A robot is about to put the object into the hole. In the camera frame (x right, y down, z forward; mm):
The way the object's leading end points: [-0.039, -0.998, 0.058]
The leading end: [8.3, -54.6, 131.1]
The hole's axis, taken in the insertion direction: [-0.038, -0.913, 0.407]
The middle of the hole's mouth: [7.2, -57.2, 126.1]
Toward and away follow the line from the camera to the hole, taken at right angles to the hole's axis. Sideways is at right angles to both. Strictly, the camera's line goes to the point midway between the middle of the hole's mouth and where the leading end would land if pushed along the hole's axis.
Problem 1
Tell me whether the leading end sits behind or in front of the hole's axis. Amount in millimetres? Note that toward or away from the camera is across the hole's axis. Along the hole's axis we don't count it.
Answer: Behind, 6 mm

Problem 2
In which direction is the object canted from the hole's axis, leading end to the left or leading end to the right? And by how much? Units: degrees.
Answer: Right, 2.3 deg

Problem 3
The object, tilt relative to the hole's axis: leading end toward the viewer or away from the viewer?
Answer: Toward

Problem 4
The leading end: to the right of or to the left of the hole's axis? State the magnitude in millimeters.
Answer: 0 mm
